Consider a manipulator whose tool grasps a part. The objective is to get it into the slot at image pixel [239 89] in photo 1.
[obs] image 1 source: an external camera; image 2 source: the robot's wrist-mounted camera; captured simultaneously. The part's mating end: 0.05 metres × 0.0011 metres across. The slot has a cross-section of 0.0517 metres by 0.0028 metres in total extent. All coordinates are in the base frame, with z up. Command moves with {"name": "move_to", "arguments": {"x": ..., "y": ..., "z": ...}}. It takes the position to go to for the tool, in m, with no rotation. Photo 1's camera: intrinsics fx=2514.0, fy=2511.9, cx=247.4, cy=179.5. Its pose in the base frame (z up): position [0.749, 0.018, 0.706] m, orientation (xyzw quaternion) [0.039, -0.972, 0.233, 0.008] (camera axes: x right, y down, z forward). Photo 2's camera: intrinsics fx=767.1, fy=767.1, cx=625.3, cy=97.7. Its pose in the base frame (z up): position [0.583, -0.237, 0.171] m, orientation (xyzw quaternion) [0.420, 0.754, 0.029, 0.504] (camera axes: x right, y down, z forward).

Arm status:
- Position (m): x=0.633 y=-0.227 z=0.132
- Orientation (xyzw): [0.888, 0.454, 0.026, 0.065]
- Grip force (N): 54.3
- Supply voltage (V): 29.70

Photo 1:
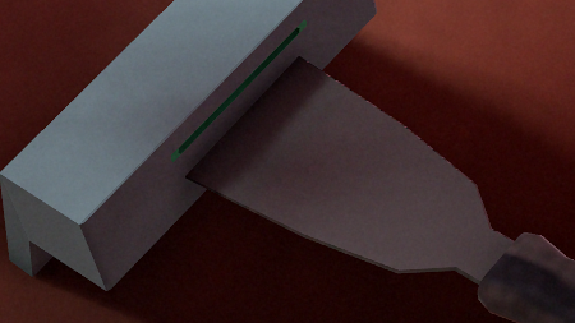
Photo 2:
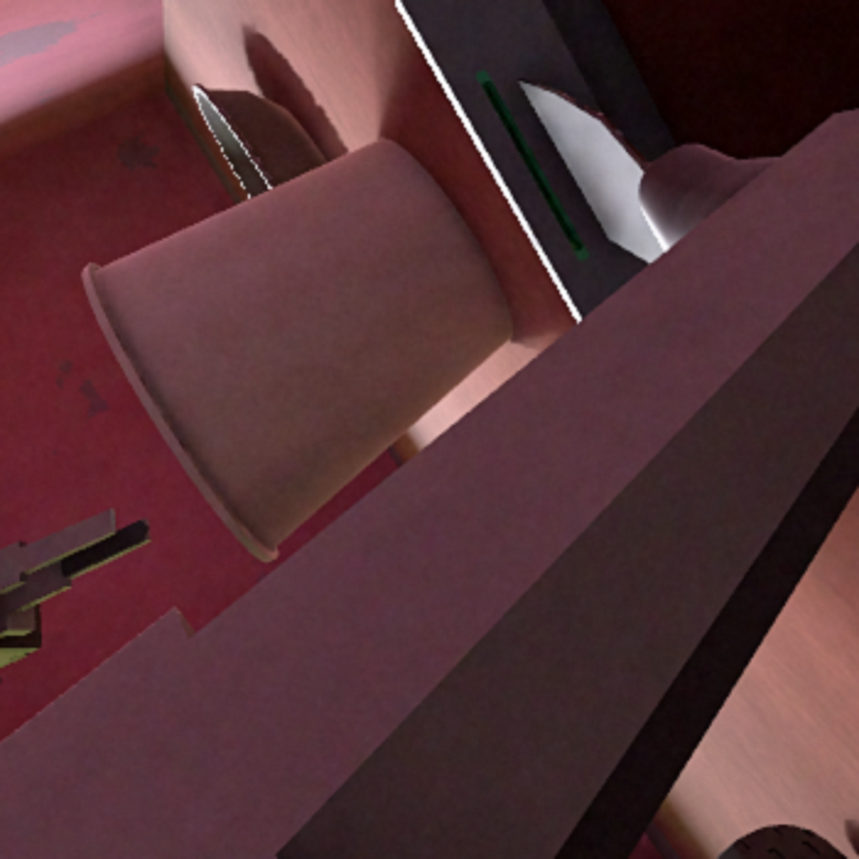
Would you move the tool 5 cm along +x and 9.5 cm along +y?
{"name": "move_to", "arguments": {"x": 0.683, "y": -0.132, "z": 0.132}}
